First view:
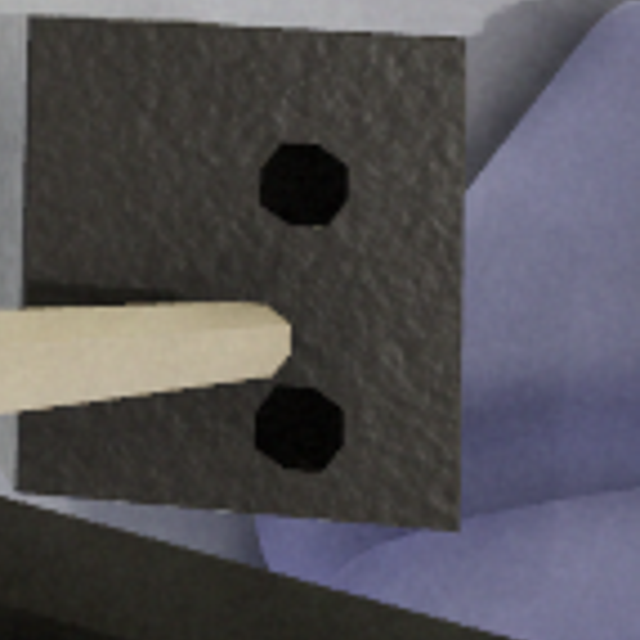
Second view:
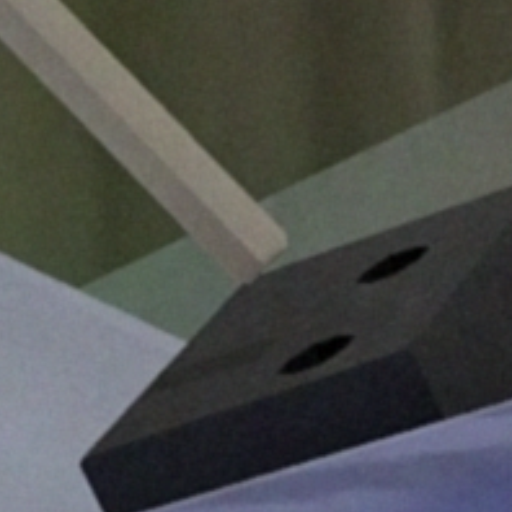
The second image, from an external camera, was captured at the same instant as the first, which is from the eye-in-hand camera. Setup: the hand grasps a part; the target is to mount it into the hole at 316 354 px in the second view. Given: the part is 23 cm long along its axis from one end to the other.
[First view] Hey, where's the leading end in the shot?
[256, 338]
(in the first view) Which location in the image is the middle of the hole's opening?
[299, 428]
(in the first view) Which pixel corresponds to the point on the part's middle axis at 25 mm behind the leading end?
[182, 344]
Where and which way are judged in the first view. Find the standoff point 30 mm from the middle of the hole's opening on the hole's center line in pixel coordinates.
[388, 492]
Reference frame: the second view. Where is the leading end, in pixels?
[267, 264]
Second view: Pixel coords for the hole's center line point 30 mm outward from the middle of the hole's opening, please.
[171, 60]
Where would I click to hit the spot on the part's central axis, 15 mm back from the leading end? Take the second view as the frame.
[154, 148]
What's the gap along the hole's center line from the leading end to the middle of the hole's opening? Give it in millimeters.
7.3 mm
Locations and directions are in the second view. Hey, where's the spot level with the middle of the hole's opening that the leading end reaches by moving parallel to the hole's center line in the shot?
[301, 334]
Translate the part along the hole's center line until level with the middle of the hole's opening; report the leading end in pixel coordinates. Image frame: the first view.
[239, 328]
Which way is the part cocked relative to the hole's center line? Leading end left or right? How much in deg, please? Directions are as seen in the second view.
18 deg right
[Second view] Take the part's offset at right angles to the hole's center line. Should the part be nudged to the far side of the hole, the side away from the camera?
No
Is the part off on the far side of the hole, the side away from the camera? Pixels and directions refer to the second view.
Yes
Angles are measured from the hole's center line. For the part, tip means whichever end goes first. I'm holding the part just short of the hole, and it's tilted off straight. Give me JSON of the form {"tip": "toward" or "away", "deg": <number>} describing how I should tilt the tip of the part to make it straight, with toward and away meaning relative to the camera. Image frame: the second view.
{"tip": "away", "deg": 15}
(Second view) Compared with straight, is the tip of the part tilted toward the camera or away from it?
The tip is tilted 15° toward the camera.
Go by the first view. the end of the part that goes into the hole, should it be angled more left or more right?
left
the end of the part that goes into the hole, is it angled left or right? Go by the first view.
right
